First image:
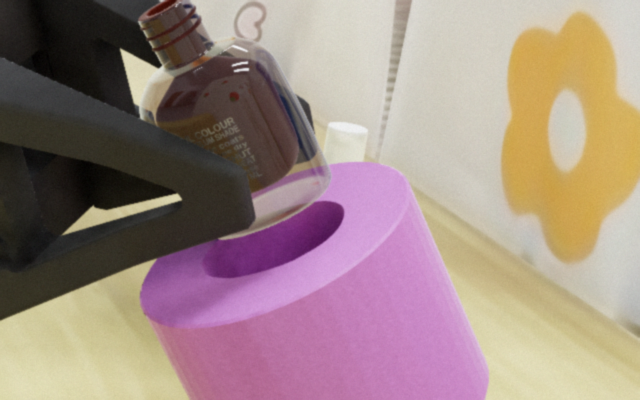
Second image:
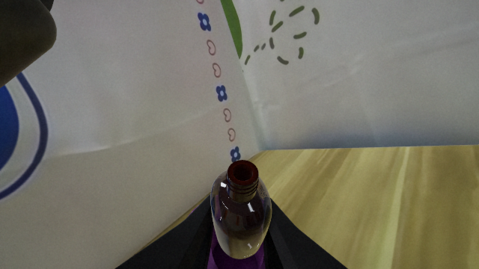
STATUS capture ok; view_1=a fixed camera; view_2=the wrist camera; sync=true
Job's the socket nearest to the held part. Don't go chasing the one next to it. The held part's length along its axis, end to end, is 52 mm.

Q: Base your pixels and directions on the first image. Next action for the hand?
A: Tilt the held part's back end 3.1 degrees right and 4.1 degrees toward the camera, pivoting on its leading end. Shift the held part 3 mm left and 3 mm away from the camera. Then slide it straight in.
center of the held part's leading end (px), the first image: [272, 207]
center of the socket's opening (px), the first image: [272, 238]
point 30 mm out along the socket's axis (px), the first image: [219, 127]
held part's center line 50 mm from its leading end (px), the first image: [167, 16]
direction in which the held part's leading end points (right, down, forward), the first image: [0.45, 0.83, 0.32]
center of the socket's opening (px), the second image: [236, 242]
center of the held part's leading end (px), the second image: [238, 227]
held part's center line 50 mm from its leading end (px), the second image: [242, 175]
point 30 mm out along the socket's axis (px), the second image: [240, 213]
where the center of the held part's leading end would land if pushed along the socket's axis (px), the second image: [237, 234]
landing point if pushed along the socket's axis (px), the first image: [286, 237]

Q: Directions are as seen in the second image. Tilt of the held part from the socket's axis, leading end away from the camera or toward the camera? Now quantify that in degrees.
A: away, 5.1 degrees

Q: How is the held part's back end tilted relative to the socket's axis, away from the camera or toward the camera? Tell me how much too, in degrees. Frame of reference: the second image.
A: toward, 5.1 degrees
